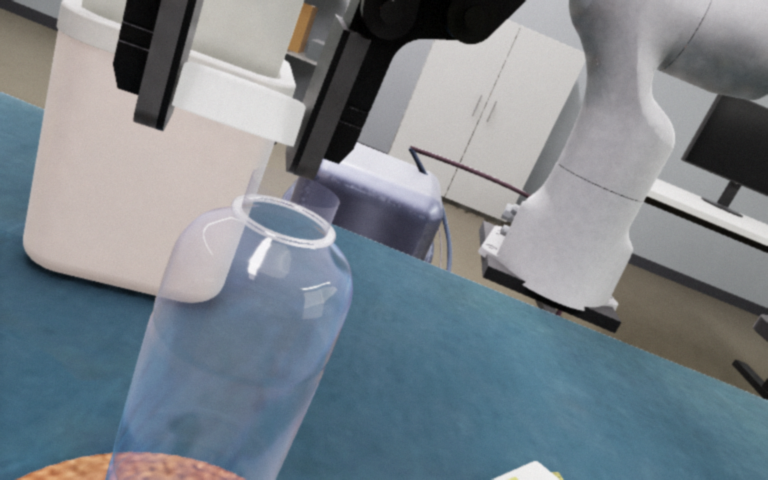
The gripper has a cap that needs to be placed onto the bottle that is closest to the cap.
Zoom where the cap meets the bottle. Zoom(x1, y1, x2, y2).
zoom(0, 0, 470, 470)
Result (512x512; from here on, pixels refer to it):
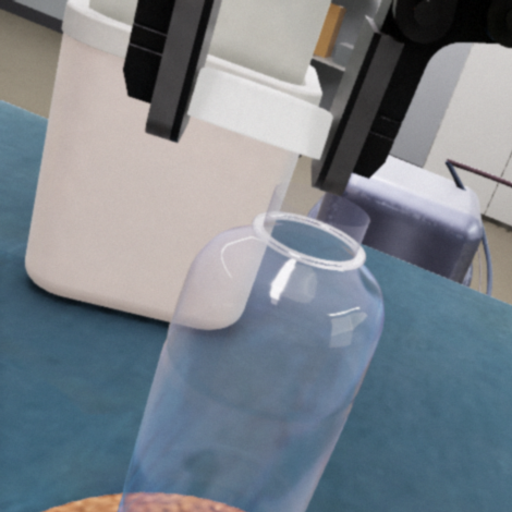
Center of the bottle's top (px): [311, 237]
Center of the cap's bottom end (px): [254, 137]
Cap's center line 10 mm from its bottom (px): [268, 95]
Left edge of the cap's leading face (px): [185, 113]
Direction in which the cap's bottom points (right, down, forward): [-0.33, 0.94, 0.12]
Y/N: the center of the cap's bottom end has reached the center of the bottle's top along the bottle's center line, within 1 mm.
No
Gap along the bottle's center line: 23 mm
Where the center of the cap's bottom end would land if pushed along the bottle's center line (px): [227, 224]
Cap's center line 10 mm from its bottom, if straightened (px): [267, 95]
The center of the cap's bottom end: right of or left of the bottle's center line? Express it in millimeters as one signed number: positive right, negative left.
-20
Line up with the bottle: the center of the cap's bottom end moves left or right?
Right
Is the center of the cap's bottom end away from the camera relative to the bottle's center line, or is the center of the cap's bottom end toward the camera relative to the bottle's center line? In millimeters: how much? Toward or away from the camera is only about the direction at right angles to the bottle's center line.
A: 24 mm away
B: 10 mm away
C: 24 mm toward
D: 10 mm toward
D
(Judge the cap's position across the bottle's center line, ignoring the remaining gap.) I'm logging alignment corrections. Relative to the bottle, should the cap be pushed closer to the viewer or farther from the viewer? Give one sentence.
It should be pushed farther from the viewer.
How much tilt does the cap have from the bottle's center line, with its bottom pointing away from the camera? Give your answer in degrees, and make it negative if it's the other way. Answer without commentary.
-12
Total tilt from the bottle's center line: 12°
